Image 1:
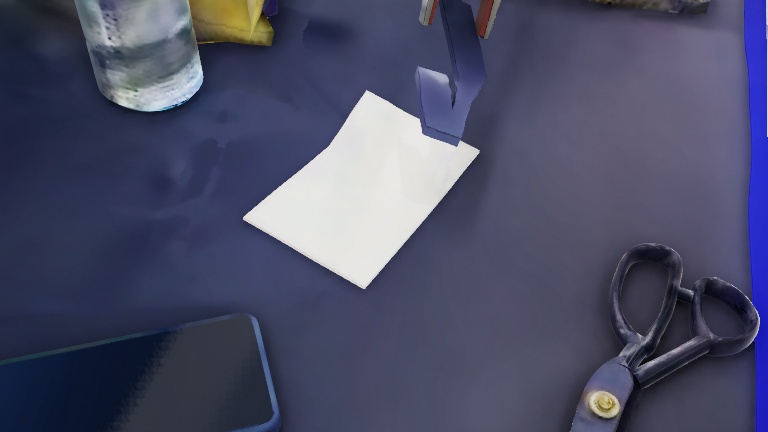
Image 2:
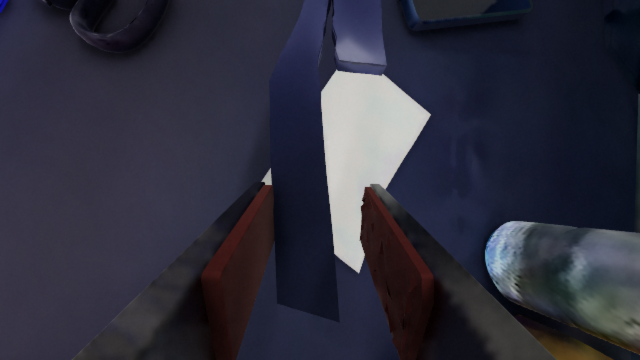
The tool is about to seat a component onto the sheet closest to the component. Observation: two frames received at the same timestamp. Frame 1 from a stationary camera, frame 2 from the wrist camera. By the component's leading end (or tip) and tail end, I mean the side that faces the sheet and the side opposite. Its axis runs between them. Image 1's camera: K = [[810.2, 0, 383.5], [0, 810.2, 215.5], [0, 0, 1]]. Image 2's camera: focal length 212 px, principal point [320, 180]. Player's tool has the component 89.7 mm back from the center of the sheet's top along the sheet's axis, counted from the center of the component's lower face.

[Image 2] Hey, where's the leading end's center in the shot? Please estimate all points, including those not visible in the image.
[321, 111]
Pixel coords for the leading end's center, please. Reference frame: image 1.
[452, 68]
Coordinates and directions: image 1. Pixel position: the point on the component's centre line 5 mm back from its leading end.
[454, 62]
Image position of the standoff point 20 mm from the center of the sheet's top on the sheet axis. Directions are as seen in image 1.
[367, 155]
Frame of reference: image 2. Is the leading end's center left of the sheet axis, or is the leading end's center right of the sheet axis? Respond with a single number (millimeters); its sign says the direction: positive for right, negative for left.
-50.3
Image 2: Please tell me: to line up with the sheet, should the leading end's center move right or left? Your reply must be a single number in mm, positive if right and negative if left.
50.3
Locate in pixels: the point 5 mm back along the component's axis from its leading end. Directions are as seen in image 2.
[321, 106]
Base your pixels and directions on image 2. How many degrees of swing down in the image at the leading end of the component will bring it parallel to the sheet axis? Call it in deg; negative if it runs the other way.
-0.5
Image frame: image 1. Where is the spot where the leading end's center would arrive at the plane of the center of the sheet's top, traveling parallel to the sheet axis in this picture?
[438, 174]
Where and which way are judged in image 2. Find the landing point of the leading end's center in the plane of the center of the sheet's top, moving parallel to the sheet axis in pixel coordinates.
[296, 157]
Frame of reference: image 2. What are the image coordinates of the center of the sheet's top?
[354, 153]
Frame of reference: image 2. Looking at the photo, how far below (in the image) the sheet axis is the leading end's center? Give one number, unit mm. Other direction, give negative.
5.8
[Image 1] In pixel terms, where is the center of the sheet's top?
[367, 177]
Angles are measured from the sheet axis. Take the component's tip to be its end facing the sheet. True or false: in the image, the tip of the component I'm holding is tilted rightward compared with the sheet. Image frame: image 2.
True
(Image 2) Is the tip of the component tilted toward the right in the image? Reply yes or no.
yes
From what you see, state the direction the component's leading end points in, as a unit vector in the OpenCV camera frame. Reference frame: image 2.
[0.00, 0.11, 0.99]
